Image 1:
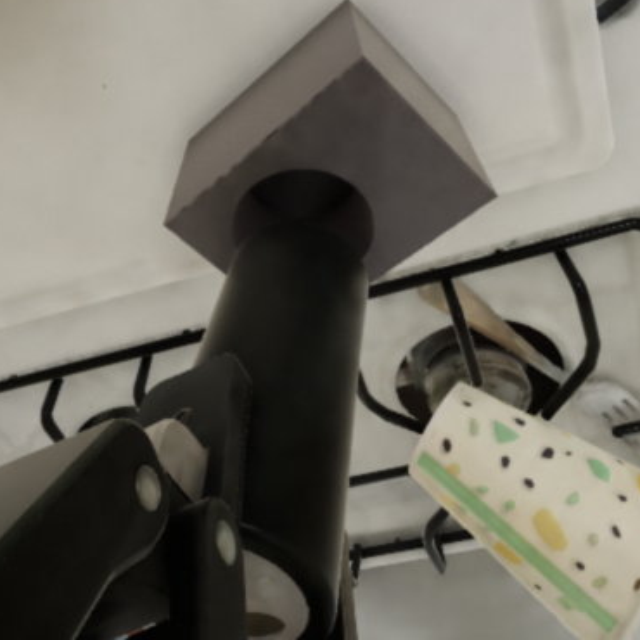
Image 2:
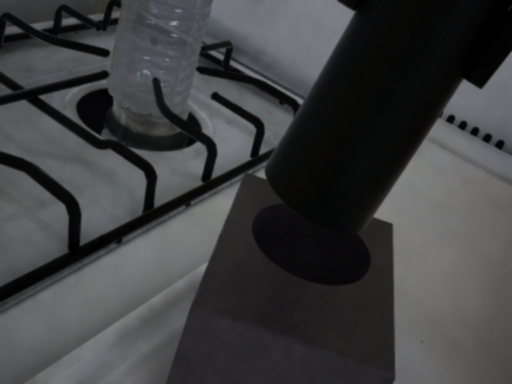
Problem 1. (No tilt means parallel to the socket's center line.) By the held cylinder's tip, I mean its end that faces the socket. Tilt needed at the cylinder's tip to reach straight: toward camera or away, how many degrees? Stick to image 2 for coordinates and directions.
Away, 5°
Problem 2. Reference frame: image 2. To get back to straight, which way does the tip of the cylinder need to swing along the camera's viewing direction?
Away from the camera
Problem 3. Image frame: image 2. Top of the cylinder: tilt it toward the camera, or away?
Toward
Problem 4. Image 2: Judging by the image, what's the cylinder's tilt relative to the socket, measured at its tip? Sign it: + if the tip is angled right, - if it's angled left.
-9°
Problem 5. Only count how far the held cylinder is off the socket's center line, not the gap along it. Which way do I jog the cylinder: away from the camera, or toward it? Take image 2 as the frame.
toward
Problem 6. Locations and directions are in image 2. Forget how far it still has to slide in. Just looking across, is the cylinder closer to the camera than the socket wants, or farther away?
farther away
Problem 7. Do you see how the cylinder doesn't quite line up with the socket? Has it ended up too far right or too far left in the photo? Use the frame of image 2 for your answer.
It's ended up too far left.
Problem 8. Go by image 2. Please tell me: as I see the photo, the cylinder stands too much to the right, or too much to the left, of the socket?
Too much to the left
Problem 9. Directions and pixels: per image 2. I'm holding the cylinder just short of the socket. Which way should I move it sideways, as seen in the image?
Right.
